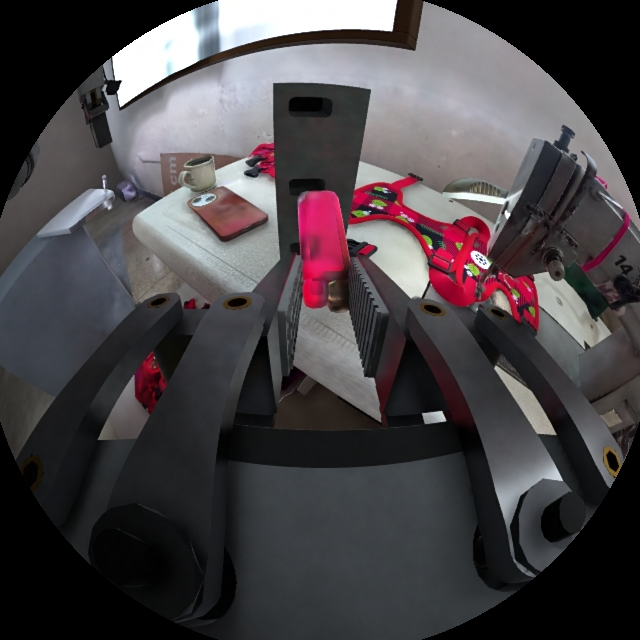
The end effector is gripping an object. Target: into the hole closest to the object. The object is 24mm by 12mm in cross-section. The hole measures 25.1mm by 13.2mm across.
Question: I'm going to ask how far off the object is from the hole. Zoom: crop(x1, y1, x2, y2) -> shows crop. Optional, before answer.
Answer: crop(210, 170, 450, 410)
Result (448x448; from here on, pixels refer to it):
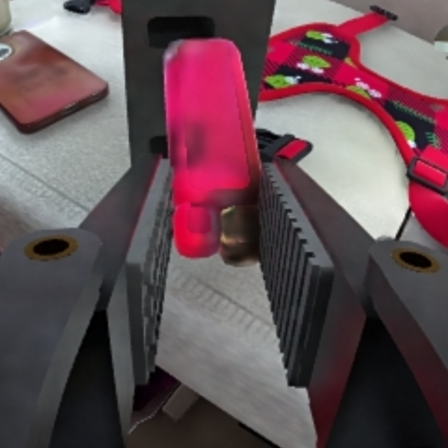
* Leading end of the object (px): [199, 47]
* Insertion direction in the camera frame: [-0.15, -0.84, 0.52]
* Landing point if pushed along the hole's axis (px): [191, 23]

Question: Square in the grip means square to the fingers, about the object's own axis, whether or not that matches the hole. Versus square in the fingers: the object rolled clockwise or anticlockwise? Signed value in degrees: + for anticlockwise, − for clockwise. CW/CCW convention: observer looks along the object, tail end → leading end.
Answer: -1

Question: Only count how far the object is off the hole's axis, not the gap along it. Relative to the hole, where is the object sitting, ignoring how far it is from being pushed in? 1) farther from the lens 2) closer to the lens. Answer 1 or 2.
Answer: 2

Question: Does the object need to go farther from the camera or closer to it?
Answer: Farther from the camera, by 2.3 mm.

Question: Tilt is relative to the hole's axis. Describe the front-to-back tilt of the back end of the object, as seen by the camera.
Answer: Leaning away from the camera

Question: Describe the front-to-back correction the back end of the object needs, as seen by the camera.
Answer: Leaning toward the camera

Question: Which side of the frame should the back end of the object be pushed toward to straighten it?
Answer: Right

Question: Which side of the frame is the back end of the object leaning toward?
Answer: Left

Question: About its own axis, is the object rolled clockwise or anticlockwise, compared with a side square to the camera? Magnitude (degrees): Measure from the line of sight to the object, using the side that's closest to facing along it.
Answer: Clockwise, 8 degrees

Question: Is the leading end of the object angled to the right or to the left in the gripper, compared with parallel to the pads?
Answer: Left
